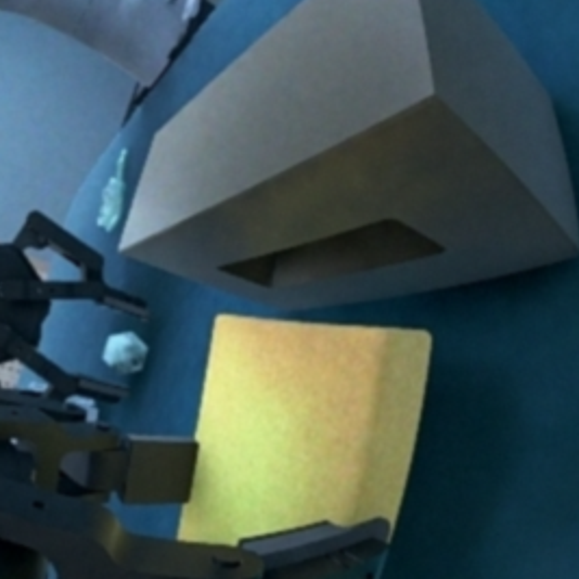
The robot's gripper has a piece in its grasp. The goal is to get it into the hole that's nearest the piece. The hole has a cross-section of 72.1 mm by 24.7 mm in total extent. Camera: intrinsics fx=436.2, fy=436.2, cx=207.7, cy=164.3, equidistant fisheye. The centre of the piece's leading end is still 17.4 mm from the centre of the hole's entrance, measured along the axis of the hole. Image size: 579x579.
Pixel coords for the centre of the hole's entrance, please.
x=316, y=263

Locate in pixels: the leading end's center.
x=308, y=323

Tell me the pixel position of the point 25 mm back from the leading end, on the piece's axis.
x=295, y=413

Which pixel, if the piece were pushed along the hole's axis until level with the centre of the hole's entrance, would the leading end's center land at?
x=316, y=263

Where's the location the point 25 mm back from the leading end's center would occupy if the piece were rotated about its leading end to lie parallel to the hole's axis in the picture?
x=292, y=414

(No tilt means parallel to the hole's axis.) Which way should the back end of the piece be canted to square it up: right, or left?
It should be canted left.

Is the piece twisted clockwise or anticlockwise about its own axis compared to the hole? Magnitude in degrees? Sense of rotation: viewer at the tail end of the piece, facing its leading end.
0°

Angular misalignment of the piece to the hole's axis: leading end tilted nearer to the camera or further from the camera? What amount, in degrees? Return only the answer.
10° nearer

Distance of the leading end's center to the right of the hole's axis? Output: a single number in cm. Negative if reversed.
0.02
